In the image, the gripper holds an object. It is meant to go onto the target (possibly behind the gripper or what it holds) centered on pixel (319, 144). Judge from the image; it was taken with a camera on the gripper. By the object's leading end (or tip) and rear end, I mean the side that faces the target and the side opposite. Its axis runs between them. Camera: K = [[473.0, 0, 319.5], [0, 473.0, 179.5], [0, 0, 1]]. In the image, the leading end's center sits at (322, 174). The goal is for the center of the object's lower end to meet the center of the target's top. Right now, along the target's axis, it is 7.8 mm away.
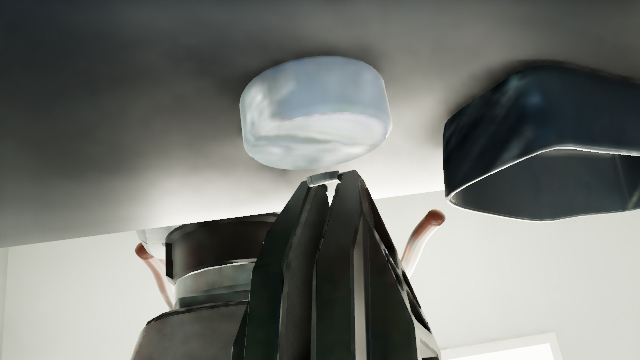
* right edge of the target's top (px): (391, 133)
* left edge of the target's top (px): (247, 155)
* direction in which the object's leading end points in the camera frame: [-0.27, -0.96, 0.03]
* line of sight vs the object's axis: 88°
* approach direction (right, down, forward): [-0.14, -0.94, 0.32]
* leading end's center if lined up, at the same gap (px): (324, 174)
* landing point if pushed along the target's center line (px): (317, 144)
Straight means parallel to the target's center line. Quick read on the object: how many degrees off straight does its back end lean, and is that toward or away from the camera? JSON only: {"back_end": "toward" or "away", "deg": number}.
{"back_end": "away", "deg": 17}
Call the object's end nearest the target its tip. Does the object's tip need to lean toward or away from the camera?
It needs to lean away from the camera.
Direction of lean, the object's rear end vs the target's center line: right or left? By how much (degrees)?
right, 7°
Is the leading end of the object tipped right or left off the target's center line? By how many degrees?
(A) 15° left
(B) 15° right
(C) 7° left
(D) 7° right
C
